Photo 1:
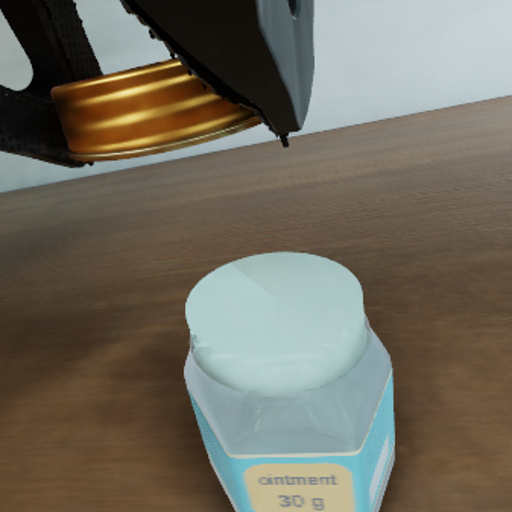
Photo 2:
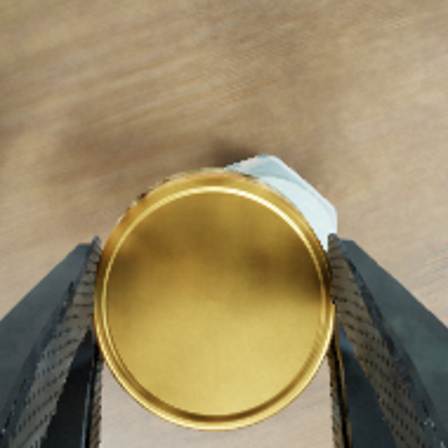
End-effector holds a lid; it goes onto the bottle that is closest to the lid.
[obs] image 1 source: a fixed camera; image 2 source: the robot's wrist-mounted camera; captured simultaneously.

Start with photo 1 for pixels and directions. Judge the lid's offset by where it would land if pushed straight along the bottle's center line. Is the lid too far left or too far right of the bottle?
left
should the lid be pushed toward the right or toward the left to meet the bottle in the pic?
toward the right
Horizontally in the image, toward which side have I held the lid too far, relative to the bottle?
The left.
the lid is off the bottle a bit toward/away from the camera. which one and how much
away, 7 mm
